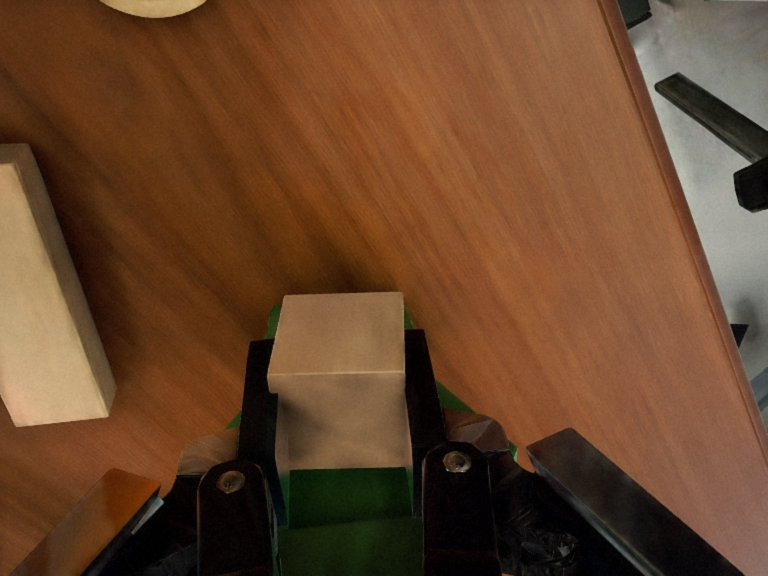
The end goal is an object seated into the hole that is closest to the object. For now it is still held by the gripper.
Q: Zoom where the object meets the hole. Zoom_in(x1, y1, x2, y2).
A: zoom_in(190, 220, 540, 570)
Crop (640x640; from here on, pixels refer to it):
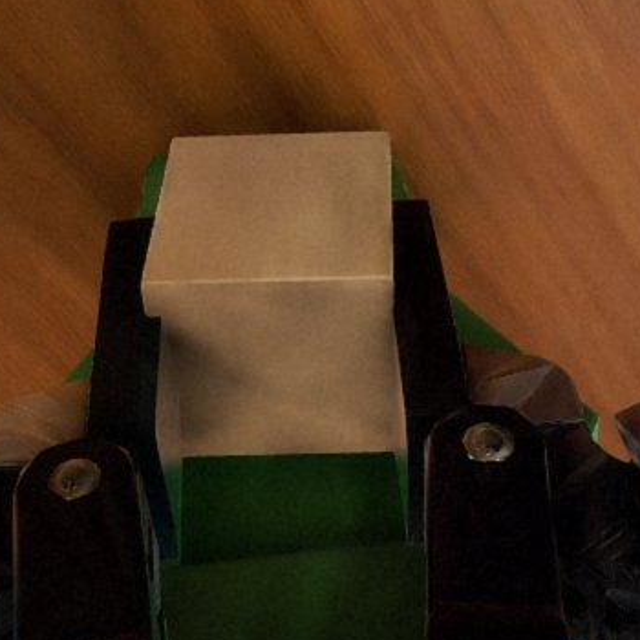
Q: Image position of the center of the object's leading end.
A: (289, 371)
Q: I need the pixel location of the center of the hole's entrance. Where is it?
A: (291, 447)
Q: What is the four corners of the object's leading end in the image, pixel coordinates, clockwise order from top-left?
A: (195, 299), (394, 294), (398, 454), (169, 459)
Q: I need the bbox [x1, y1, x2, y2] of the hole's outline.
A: [167, 345, 430, 568]
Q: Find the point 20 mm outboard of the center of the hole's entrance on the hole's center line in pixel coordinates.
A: (279, 339)
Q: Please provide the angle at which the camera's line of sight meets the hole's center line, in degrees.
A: 41 deg
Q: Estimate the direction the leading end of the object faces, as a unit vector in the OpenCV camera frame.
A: [0.04, 0.83, 0.56]
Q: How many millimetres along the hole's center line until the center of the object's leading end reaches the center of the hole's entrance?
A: 10 mm
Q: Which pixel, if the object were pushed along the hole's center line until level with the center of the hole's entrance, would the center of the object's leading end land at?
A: (295, 425)
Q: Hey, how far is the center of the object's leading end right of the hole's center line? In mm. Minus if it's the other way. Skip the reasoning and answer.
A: 1
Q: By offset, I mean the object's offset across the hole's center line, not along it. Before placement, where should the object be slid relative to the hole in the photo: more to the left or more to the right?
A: It should be slid more to the left.
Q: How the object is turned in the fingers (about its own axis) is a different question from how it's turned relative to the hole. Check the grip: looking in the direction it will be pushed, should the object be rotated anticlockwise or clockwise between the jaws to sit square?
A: It should be rotated anticlockwise between the jaws.
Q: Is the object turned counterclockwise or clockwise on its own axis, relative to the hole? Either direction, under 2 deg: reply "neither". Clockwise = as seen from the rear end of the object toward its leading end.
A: Clockwise
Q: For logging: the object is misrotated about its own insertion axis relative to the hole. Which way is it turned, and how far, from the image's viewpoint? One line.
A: clockwise 6 degrees
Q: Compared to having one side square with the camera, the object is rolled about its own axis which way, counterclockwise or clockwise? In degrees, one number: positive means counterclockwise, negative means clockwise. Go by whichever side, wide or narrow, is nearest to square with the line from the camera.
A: -7
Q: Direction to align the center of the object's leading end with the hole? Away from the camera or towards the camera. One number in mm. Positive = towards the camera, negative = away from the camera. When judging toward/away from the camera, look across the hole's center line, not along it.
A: 4
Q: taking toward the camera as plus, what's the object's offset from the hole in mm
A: -4 mm
